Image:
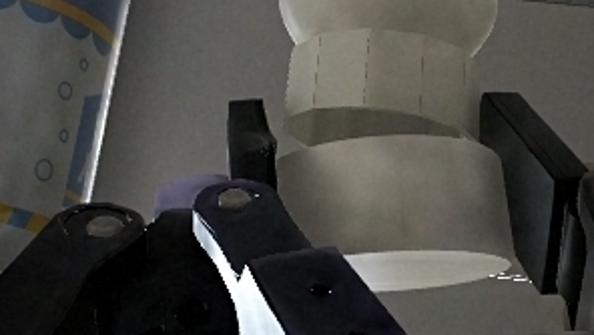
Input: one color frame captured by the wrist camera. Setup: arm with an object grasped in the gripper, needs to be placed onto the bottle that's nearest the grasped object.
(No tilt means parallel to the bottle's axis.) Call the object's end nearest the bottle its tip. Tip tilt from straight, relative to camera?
2° away from the camera.
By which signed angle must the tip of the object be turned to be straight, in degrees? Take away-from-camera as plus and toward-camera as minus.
-2°
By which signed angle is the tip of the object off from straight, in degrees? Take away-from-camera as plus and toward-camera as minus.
+2°
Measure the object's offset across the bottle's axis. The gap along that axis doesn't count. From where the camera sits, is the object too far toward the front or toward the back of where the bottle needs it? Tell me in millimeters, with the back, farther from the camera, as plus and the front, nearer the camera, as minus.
-5.4 mm
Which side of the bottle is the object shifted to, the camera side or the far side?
The camera side, 5.4 mm.
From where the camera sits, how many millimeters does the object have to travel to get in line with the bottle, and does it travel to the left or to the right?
0.7 mm, to the left
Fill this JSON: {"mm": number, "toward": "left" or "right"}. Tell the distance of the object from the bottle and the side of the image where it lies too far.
{"mm": 0.7, "toward": "right"}
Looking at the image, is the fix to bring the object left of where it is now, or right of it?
The fix is to bring it left.
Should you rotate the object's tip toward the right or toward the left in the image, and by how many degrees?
Toward the right, 10°
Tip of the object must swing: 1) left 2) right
2
